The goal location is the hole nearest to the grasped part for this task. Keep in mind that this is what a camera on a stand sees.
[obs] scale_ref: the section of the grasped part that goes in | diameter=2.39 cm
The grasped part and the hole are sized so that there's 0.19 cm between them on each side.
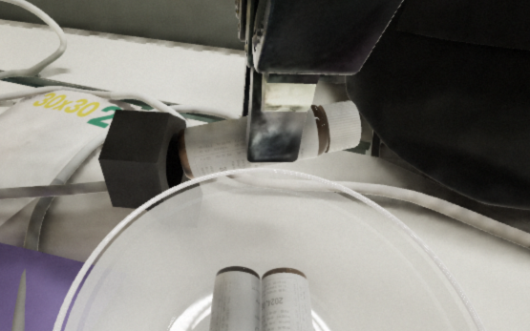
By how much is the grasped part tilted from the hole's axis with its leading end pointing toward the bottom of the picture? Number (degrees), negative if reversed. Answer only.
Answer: +14

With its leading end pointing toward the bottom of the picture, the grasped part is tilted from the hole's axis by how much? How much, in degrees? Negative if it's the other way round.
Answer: +14

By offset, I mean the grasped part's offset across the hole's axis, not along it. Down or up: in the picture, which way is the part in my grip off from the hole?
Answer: up

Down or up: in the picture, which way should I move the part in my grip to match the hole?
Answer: down

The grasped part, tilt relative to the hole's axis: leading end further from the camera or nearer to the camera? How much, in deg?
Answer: Nearer, 4°

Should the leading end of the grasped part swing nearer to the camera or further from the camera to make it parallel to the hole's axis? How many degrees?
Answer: Further, 4°

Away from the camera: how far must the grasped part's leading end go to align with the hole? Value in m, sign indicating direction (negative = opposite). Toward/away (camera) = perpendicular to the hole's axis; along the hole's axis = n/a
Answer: +0.002
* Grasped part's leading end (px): (183, 154)
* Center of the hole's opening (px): (176, 162)
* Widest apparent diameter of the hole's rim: 59 px
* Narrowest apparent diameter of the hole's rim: 18 px
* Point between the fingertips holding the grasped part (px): (266, 141)
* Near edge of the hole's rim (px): (166, 162)
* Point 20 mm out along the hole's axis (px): (218, 165)
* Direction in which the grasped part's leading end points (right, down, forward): [-0.98, 0.18, 0.05]
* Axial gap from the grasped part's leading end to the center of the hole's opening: 0.004 m
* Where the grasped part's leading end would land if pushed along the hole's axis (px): (175, 154)
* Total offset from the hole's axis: 0.004 m
